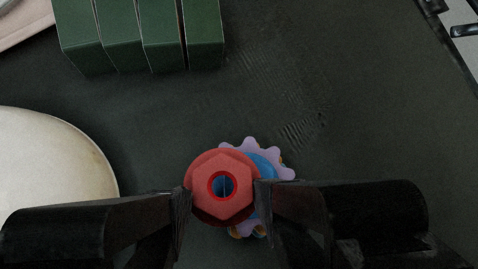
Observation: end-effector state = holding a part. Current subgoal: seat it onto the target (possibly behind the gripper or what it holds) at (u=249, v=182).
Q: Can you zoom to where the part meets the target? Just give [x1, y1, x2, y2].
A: [130, 99, 300, 269]
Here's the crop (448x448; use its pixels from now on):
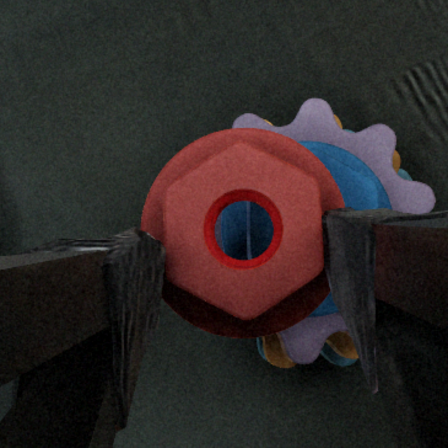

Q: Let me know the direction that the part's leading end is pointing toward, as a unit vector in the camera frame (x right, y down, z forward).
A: [-0.03, 0.17, 0.98]

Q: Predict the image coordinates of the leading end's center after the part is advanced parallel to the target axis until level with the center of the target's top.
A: [241, 238]

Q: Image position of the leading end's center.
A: [244, 231]

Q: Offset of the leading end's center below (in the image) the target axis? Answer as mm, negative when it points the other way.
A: 3.5

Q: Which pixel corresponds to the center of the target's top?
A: [315, 219]

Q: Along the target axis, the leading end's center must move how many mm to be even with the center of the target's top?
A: Can't tell exactly when looking along the axis: probably 9 to 27 mm. A side view would help.

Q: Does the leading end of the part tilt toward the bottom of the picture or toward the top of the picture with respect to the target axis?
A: Up

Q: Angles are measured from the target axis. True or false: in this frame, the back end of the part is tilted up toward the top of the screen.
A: False

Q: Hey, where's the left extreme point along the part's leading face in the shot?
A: [141, 230]

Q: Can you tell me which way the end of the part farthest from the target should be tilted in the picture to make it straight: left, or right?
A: Right

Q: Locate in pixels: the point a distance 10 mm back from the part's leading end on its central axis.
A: [243, 229]
